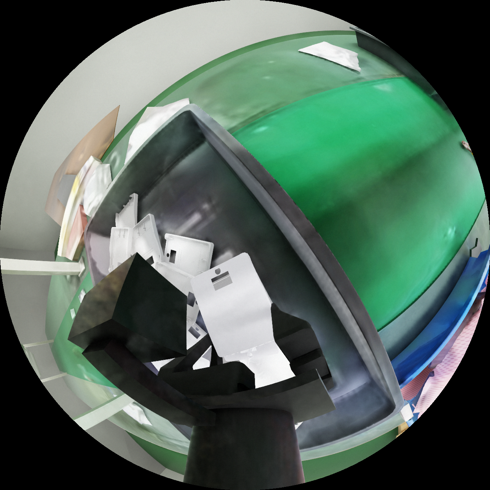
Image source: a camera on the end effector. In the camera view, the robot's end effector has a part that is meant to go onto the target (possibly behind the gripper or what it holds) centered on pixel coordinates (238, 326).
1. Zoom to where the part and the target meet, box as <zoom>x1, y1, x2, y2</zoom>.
<zoom>140, 200, 360, 420</zoom>
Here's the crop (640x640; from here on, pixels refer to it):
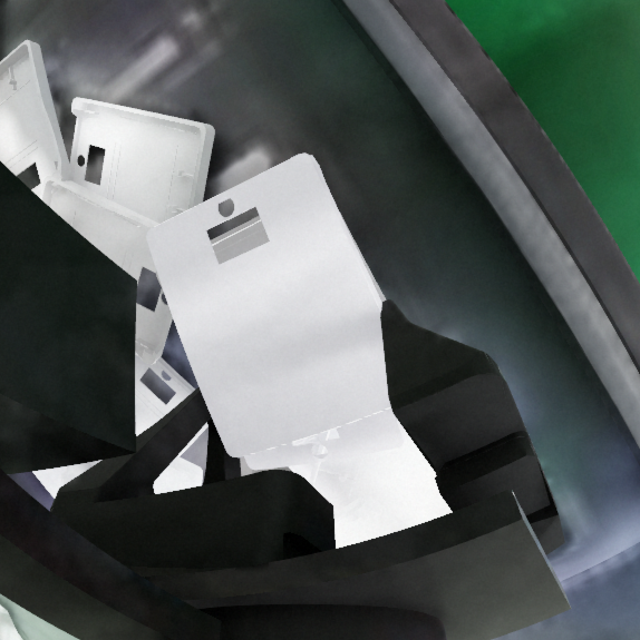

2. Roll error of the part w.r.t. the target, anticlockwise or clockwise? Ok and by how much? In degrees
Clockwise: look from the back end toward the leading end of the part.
7° anticlockwise

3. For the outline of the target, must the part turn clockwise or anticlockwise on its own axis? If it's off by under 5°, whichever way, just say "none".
Clockwise

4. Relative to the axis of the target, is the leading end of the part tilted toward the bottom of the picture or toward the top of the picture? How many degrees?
12° down

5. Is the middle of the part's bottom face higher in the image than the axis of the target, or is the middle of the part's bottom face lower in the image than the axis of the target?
Higher

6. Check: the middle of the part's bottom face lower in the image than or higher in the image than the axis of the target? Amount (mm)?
27.4 mm higher
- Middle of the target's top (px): (287, 368)
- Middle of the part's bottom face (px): (276, 310)
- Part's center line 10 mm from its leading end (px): (266, 312)
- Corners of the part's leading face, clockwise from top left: (157, 234), (315, 155), (422, 389), (240, 452)
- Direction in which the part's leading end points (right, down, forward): [0.26, 0.28, 0.92]
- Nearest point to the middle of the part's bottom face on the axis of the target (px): (275, 382)
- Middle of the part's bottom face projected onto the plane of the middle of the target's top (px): (289, 300)
